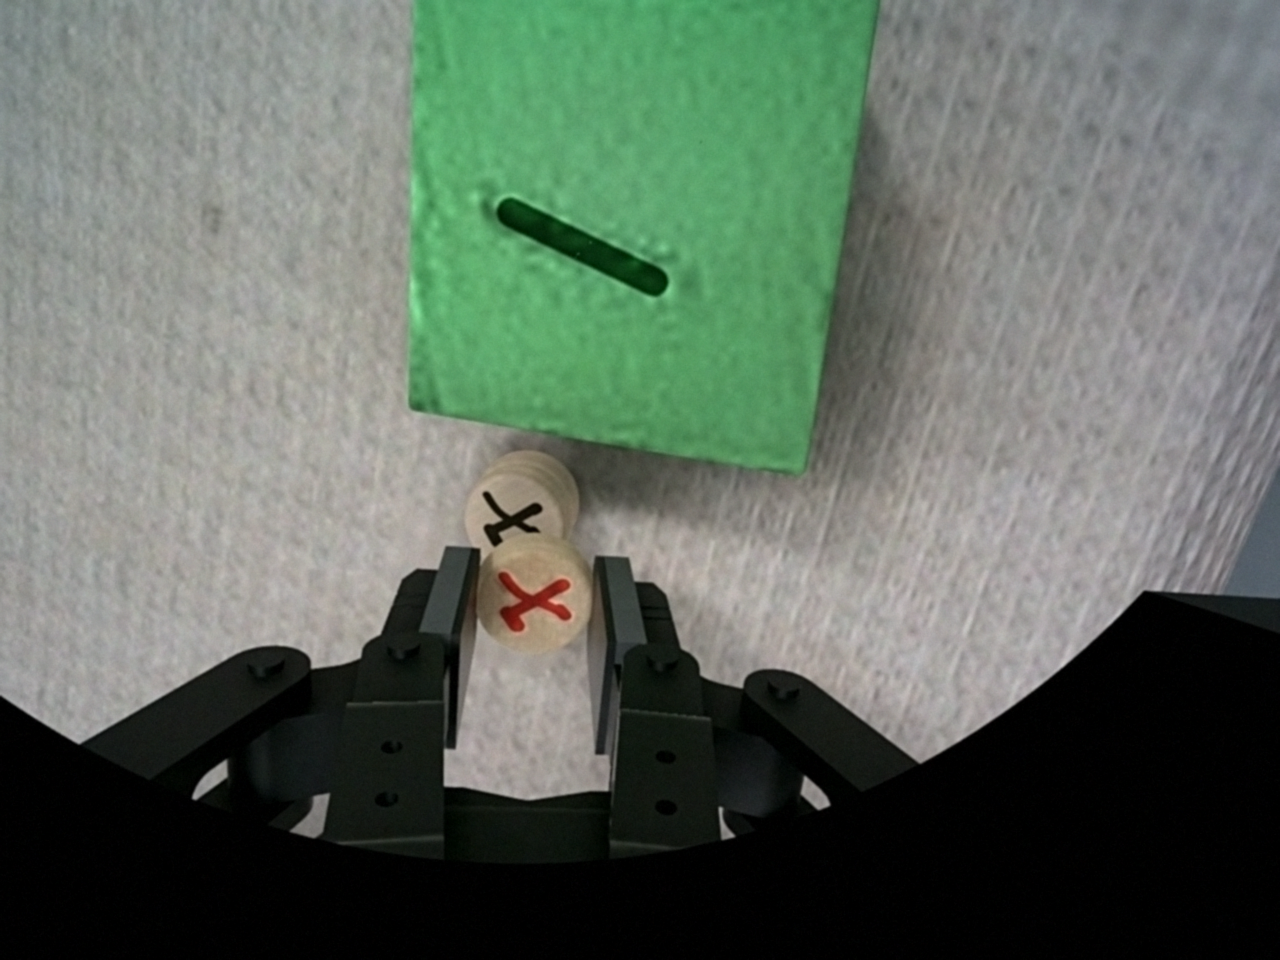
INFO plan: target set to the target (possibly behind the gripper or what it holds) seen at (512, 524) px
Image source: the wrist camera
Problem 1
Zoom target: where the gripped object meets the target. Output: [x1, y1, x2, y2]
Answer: [410, 360, 760, 710]
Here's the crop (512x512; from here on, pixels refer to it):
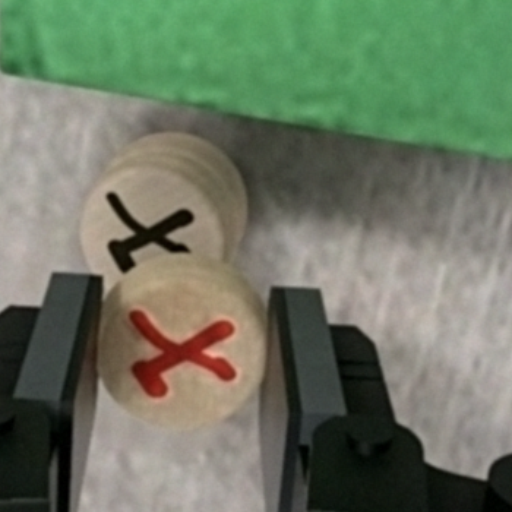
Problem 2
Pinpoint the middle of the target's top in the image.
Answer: [149, 240]
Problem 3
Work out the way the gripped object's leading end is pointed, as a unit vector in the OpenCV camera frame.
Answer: [-0.09, -0.33, 0.94]
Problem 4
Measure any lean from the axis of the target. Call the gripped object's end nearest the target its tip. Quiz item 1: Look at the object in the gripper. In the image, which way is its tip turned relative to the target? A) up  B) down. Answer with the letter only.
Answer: A
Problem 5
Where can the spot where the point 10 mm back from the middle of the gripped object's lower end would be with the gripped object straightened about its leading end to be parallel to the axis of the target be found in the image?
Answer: [162, 352]
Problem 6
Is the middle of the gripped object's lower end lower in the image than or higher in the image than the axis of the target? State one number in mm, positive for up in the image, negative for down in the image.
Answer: -7.9
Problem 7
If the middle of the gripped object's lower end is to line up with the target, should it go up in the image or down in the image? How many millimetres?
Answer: 7.9 mm up
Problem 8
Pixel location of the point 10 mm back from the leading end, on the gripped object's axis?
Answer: [182, 357]
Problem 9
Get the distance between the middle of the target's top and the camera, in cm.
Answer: 20.0 cm
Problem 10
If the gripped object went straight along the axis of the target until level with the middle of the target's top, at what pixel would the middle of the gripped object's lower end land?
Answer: [209, 292]
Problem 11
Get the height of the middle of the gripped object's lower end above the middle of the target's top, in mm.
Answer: 13.8
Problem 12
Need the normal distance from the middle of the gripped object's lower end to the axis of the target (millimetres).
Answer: 12.2
